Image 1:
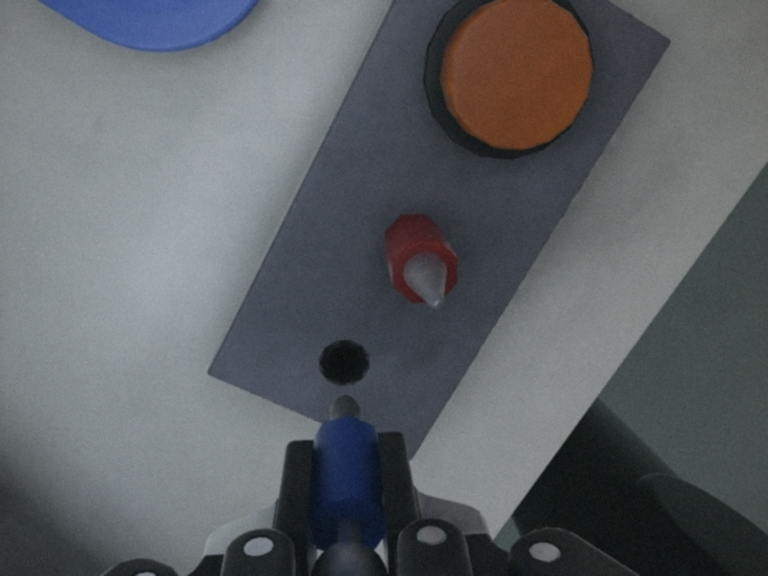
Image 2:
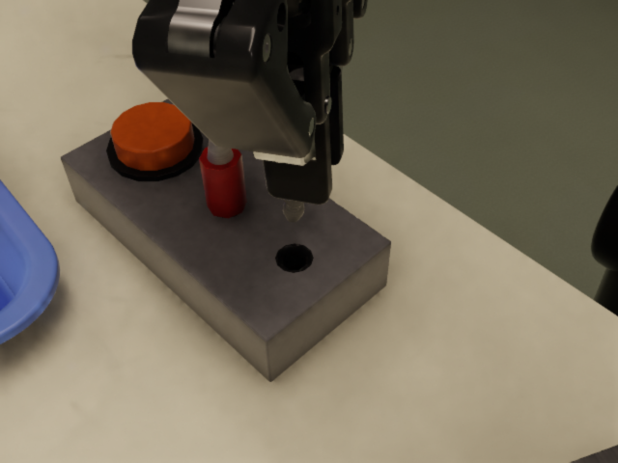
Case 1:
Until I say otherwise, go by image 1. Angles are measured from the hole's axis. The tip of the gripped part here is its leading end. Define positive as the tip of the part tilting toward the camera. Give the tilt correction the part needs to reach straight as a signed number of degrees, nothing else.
-5
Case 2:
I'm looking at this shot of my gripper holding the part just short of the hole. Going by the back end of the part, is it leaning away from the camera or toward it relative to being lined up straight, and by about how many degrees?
Away from the camera, 5°
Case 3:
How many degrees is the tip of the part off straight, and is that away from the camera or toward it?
5°, toward the camera
